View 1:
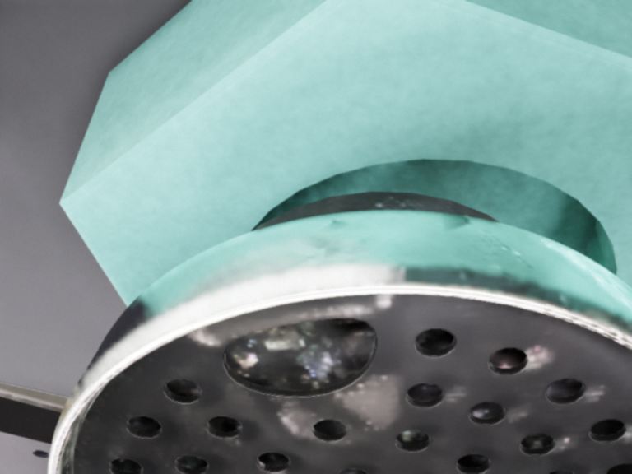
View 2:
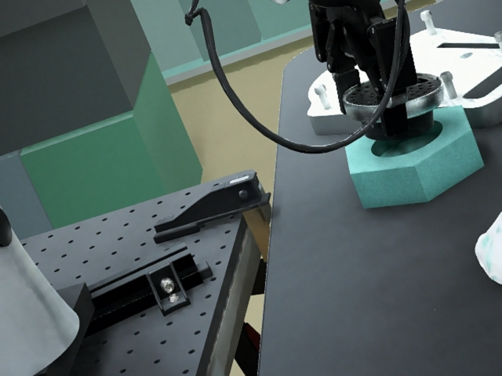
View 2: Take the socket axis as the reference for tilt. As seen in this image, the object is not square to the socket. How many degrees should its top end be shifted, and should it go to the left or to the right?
10.5 degrees, to the left
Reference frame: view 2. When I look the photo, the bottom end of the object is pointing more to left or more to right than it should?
left
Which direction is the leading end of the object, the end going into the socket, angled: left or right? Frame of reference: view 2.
left
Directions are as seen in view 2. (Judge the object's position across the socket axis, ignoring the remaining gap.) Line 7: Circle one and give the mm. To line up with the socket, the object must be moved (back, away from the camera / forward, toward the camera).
Forward, toward the camera, 6.8 mm
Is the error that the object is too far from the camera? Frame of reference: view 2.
Yes
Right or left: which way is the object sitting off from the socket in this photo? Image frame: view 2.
left
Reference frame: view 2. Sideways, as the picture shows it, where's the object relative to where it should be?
Too far left
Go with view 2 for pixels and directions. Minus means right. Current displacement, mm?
3.3 mm
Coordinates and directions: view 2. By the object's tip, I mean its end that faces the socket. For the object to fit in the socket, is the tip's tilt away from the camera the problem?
No
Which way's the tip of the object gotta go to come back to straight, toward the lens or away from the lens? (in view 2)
Away
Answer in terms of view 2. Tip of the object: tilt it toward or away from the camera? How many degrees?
Away, 3.6°
